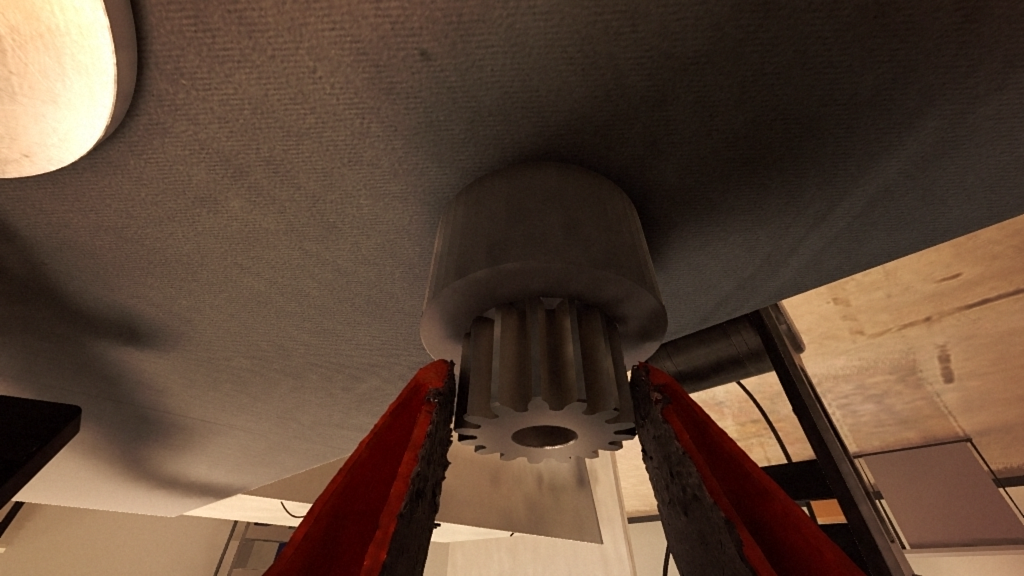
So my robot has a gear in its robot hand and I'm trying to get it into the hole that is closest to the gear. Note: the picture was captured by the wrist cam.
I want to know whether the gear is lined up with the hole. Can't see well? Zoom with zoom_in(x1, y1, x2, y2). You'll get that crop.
zoom_in(400, 160, 680, 440)
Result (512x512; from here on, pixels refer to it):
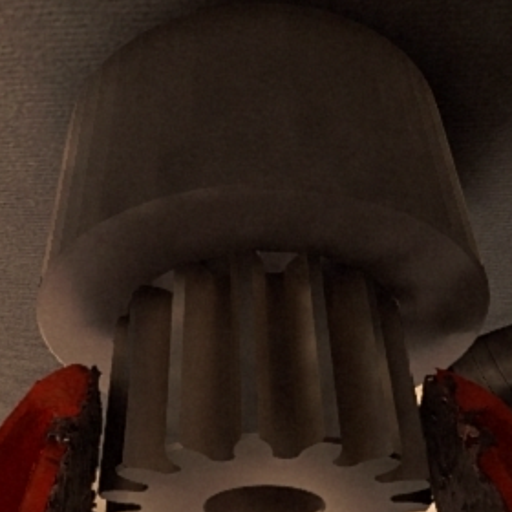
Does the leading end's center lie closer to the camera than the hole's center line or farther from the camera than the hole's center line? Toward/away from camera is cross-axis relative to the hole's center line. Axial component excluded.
Closer
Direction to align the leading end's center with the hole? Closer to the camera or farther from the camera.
Farther
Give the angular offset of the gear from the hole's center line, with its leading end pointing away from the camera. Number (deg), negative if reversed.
2
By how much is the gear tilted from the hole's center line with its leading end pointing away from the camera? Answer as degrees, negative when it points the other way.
2
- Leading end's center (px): (257, 335)
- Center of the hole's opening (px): (259, 335)
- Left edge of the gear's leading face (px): (118, 339)
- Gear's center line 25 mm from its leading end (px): (264, 502)
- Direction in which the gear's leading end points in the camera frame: [0.01, -0.76, 0.64]
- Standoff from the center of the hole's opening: 2.0 mm
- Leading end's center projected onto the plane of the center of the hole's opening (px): (256, 323)
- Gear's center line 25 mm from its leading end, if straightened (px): (264, 504)
